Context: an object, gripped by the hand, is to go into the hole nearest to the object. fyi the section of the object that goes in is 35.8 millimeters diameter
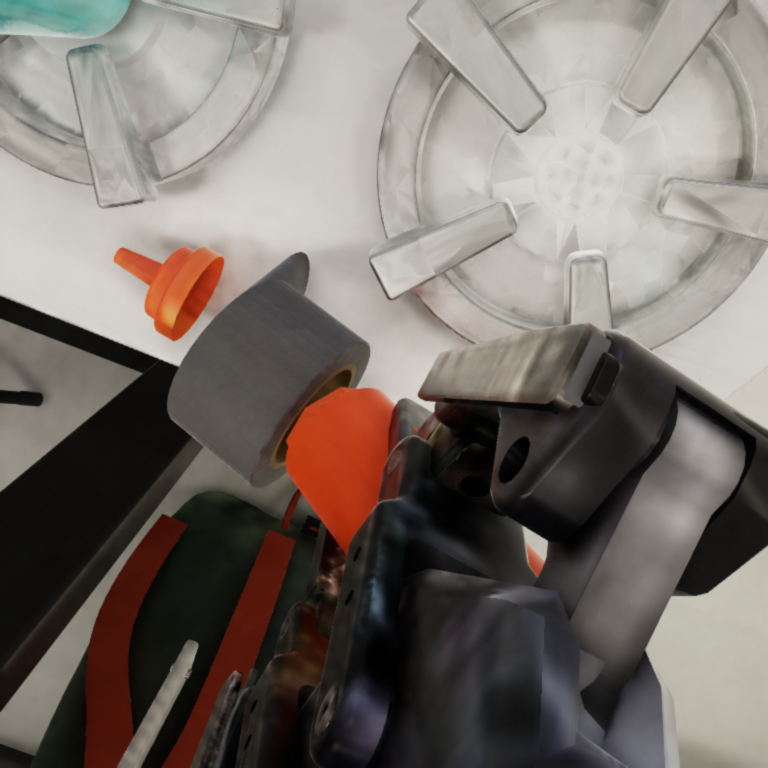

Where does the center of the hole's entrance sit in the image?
(314, 416)

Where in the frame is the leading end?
(332, 426)

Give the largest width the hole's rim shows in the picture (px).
117

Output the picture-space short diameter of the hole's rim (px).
26

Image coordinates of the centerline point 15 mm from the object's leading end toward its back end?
(360, 461)

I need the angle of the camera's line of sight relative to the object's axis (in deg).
55

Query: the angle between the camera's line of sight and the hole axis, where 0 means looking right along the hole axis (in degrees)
77

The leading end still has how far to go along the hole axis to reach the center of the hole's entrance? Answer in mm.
10.4 mm

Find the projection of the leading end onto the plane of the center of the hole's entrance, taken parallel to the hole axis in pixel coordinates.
(304, 405)

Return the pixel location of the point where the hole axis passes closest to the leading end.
(339, 436)

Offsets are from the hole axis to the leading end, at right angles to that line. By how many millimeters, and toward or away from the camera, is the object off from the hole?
19.5 mm toward the camera.

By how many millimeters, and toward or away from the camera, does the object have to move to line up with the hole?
19.5 mm away from the camera.

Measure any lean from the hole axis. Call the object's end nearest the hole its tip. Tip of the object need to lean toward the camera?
Yes

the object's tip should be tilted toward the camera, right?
yes

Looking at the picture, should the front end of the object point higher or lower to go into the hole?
lower
